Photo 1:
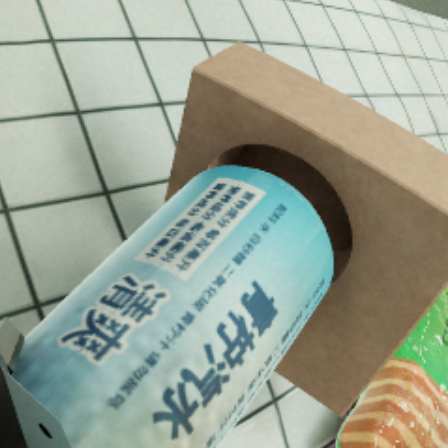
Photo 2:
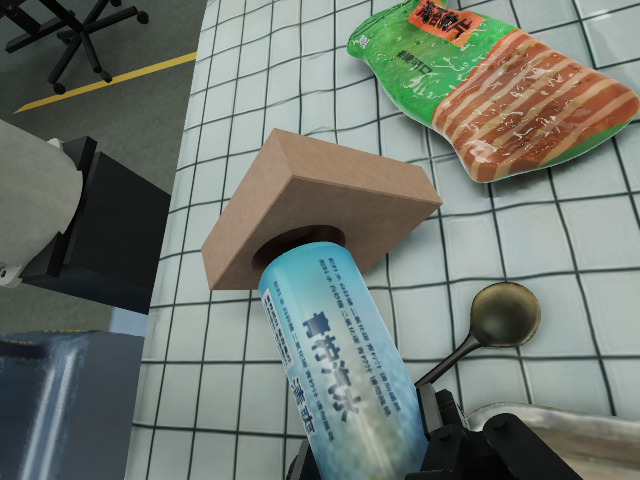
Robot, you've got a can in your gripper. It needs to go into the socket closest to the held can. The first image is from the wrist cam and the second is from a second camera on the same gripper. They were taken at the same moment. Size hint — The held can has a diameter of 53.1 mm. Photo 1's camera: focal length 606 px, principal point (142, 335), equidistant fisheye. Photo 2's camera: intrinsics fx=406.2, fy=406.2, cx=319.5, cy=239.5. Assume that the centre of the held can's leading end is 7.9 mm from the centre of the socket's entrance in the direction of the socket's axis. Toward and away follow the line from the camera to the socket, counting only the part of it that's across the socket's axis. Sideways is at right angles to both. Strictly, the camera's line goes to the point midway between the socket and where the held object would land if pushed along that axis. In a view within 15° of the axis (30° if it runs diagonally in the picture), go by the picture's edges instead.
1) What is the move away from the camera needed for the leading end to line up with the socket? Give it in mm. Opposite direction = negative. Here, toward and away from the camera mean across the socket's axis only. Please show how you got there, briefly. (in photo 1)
Photo 1: leading end at (261, 233), socket at (272, 222)
Photo 2: leading end at (302, 266), socket at (299, 254)
Let g be the gap along the axis, d the offset away from photo 1's camera, and s the offset to the right in photo 1
s ≈ -0.3 mm
In photo 1 it looks 4.9 mm out along the axis: 0.68 g + 0.74 d = 4.9
In photo 2 it looks 6.8 mm out along the axis: 0.88 g + 0.39 d - 0.26 s = 6.8
Solving: g = 7.9 mm, d = -0.7 mm
Answer: 0.7

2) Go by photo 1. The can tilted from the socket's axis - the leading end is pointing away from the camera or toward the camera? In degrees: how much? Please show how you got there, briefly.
Leading end at (261, 233)
50 mm back along its center line: (170, 339)
If it were straight, that would be at (168, 332)
The difference has a component of 3.9 px away from the camera
At about 2.09 px/mm, that's 3.9 / 2.09 = 1.9 mm
Its rear end leans asin(1.9 / 50) = 2° that way, so its leading end points toward the camera
Answer: Toward, 2°

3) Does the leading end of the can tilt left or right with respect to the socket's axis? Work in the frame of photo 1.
Left
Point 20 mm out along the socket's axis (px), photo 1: (241, 255)
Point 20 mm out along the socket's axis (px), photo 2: (310, 285)
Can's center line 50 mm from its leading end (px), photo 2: (337, 352)
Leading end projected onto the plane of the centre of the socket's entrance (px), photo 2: (298, 254)
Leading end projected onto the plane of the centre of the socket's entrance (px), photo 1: (273, 220)

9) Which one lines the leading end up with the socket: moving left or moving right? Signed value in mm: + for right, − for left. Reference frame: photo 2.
0.6
